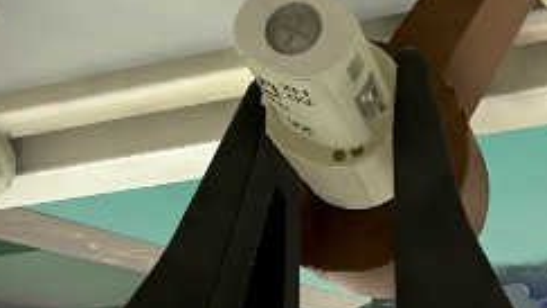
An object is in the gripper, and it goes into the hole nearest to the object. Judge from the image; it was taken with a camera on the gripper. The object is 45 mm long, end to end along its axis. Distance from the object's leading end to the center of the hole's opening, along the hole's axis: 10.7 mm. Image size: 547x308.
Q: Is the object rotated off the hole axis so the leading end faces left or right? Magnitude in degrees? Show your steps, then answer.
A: Leading end at [360, 151]
30 mm back along its center line: [320, 78]
If it were straight, that would be at [305, 86]
The difference has a component of 14.9 px right
At about 7.62 px/mm, that's 14.9 / 7.62 = 2.0 mm
Its back end leans asin(2.0 / 30) = 4° that way, so its leading end points left
Answer: Left, 4°
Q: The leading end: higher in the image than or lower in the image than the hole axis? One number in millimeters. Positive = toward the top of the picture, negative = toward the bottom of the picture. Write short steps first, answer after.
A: Leading end at [360, 151], hole at [348, 150]
Gap along the axis ≈ 10.7 mm
Pushed straight in, it lands at [375, 169]
Its miss has a component of 20.2 px toward the bottom of the picture
Scale that way ≈ 5.76 px/mm
Offset = 20.2 / 5.76 = 3.5 mm
Answer: -3.5
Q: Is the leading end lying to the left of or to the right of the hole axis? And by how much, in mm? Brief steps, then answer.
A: Leading end at [360, 151], hole at [348, 150]
Gap along the axis ≈ 10.7 mm
Pushed straight in, it lands at [375, 169]
Its miss has a component of 26.9 px right
Scale that way ≈ 5.84 px/mm
Offset = 26.9 / 5.84 = 4.6 mm
Answer: Right, 4.6 mm
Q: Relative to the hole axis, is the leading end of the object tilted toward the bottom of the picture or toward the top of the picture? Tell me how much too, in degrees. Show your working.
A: Leading end at [360, 151]
30 mm back along its center line: [320, 78]
If it were straight, that would be at [305, 86]
The difference has a component of 7.1 px toward the top of the picture
At about 7.37 px/mm, that's 7.1 / 7.37 = 1.0 mm
Its back end leans asin(1.0 / 30) = 2° that way, so its leading end points toward the bottom of the picture
Answer: Down, 2°
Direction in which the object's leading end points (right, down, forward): [0.11, 0.36, 0.93]
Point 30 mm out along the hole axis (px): [296, 90]
